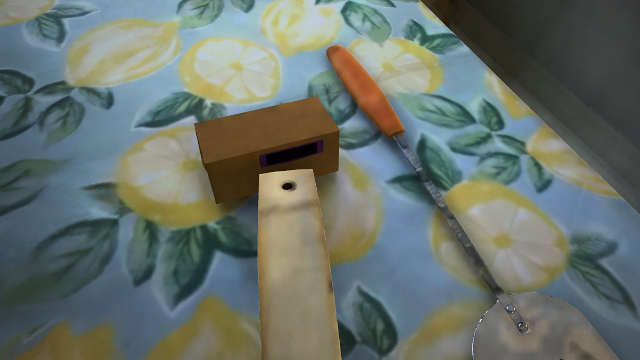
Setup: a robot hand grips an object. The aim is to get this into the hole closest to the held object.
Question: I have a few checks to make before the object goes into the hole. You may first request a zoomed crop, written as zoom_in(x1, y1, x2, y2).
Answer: zoom_in(180, 140, 400, 360)
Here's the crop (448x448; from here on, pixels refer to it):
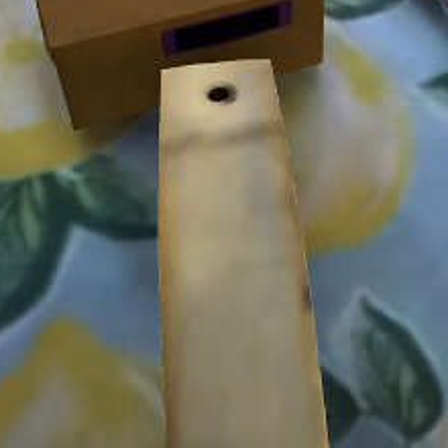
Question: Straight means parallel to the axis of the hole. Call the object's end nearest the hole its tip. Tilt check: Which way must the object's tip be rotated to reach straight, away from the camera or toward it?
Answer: The tip must be rotated 10° toward the camera.
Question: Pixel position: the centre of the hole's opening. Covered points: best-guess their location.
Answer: (228, 28)
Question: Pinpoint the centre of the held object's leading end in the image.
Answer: (214, 71)
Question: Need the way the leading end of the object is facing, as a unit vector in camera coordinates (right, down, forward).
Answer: [-0.12, -0.60, 0.79]
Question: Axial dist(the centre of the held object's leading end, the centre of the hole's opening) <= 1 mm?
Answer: no
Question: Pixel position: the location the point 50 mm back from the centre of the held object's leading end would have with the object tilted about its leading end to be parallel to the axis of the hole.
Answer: (289, 231)
